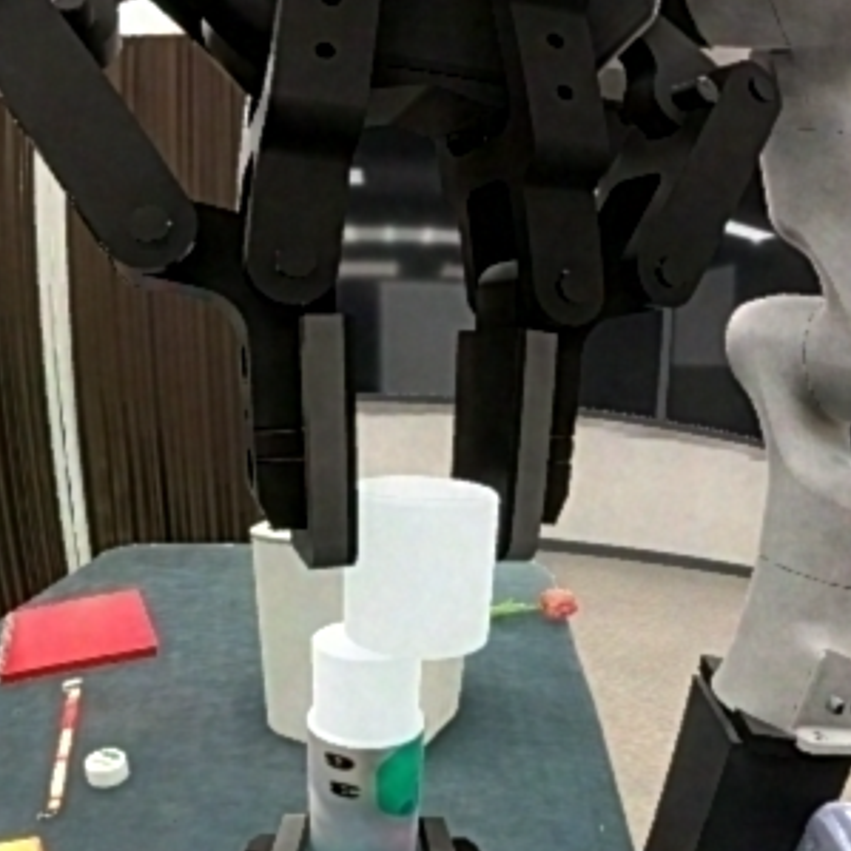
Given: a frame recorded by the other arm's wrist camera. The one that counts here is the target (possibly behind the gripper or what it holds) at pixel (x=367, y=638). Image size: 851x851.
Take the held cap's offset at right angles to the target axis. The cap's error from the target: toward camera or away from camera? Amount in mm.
Toward camera, 13 mm.

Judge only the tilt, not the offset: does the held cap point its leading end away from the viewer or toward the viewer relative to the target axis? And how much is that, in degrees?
0°
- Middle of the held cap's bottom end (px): (415, 631)
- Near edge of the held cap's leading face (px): (417, 659)
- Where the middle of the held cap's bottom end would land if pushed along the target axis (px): (413, 668)
